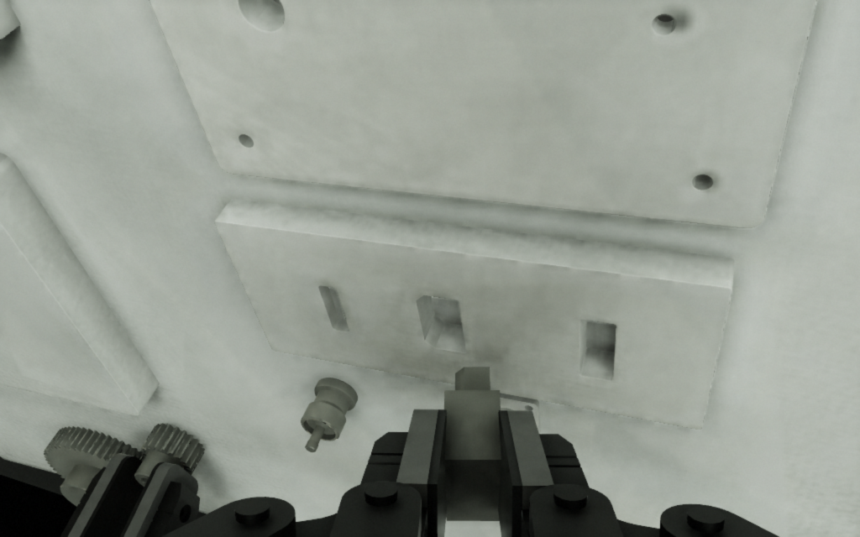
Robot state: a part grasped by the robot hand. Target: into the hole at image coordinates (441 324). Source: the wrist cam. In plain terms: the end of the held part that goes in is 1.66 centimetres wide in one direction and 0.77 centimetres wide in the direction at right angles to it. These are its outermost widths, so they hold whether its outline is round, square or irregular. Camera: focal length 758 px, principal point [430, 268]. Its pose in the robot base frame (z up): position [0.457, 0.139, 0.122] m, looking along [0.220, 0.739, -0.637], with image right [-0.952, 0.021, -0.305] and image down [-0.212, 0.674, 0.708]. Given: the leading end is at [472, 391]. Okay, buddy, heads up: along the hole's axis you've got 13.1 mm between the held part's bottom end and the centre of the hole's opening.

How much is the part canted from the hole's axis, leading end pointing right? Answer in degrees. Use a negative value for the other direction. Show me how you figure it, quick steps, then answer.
Leading end at [472, 391]
20 mm back along its center line: [473, 464]
If it were straight, that would be at [447, 468]
The difference has a component of 22.1 px right
At about 4.76 px/mm, that's 22.1 / 4.76 = 4.6 mm
Its rear end leans asin(4.6 / 20) = 13° that way, so its leading end points left
=> -13
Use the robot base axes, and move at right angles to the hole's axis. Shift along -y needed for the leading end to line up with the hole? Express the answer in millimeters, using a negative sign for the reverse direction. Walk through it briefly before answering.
Move right ≈ -12.4 mm, along [-0.98, 0.19, 0.00]
Move to the far side ≈ -2.2 mm, along [0.19, 0.98, 0.00]
y: -12.4 × 0.19 + -2.2 × 0.98 = -4.5 mm
=> 4.5
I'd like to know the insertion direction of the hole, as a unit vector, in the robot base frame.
[0.00, 0.00, -1.00]
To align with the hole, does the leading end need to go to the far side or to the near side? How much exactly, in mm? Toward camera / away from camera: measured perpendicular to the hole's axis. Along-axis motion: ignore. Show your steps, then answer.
Leading end at [472, 391], hole at [441, 324]
Gap along the axis ≈ 13.1 mm
Pushed straight in, it lands at [487, 347]
Its miss has a component of 5.3 px to the far side
Scale that way ≈ 2.43 px/mm
Offset = 5.3 / 2.43 = 2.2 mm
=> 2.2 mm to the near side
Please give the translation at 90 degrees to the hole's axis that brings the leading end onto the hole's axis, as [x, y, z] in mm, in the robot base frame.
[11.7, -4.5, 0.0]
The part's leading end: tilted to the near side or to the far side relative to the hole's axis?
far side
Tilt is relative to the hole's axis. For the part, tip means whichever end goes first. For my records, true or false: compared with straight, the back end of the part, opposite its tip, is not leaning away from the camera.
True
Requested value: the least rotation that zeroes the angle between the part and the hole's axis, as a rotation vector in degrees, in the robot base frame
[-9, 15, 0]
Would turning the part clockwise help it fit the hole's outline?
No.
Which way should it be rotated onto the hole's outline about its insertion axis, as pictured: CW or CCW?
CCW
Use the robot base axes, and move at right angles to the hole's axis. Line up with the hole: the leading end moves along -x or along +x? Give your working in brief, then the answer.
Move right ≈ -12.4 mm, along [-0.98, 0.19, 0.00]
Move to the far side ≈ -2.2 mm, along [0.19, 0.98, 0.00]
x: -12.4 × -0.98 + -2.2 × 0.19 = 11.7 mm
=> +x
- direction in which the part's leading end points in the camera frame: [0.04, -0.63, 0.77]
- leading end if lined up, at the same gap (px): [424, 368]
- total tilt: 18 degrees
